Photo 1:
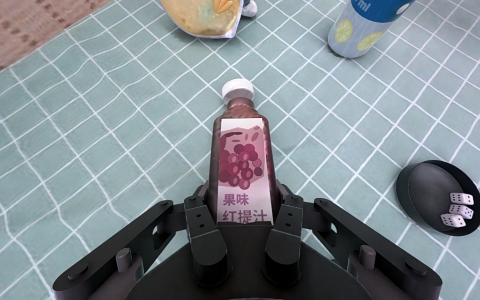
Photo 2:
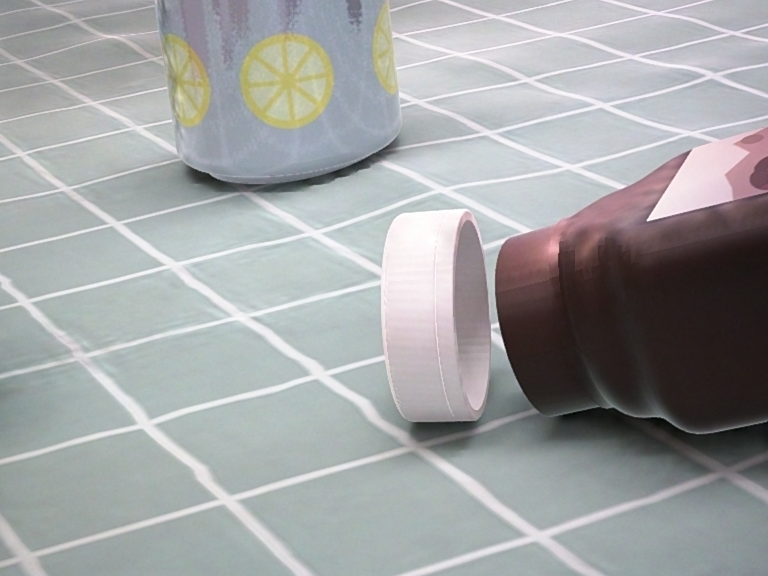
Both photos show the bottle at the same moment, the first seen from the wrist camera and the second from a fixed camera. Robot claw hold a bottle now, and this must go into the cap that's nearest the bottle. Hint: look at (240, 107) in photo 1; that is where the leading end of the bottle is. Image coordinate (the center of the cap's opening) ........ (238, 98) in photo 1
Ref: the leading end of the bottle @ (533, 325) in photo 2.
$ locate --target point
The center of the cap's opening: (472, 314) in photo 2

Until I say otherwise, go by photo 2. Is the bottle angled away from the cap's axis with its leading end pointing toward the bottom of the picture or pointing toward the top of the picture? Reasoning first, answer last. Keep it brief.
Leading end at (533, 325)
30 mm back along its center line: (681, 292)
If it were straight, that would be at (691, 319)
The difference has a component of 28.0 px toward the top of the picture
At about 5.33 px/mm, that's 28.0 / 5.33 = 5.3 mm
Its tail end leans asin(5.3 / 30) = 10° that way, so its leading end points toward the bottom of the picture
=> down
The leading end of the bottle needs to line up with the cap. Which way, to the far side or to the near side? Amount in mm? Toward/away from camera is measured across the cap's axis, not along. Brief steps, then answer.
Photo 2: leading end at (533, 325), cap at (472, 314)
Photo 1: leading end at (240, 107), cap at (238, 98)
Let g be the gap along the axis, d the offset away from photo 2's camera, and s the offset downward in photo 2
s ≈ 2.6 mm
In photo 2 it looks 11.7 mm out along the axis: 0.98 g + 0.18 d = 11.7
In photo 1 it looks 0.3 mm across the axis (right is positive): 0.89 d - 0.45 s = 0.3
Solving: g = 11.6 mm, d = 1.7 mm
=> near side, 1.7 mm
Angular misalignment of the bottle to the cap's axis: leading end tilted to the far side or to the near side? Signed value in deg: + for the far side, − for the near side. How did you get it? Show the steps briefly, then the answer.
If it were straight, the bottle would be seen about 81° from end-on
It's seen about 69° from end-on
Its tail end leans 81 - 69 = 12° to the near side, so its leading end points to the far side
=> 12
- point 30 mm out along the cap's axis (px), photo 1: (242, 119)
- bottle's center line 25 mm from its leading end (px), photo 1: (241, 123)
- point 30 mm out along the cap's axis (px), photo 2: (628, 308)
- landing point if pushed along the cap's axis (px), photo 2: (474, 328)
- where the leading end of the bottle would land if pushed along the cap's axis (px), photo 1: (239, 99)
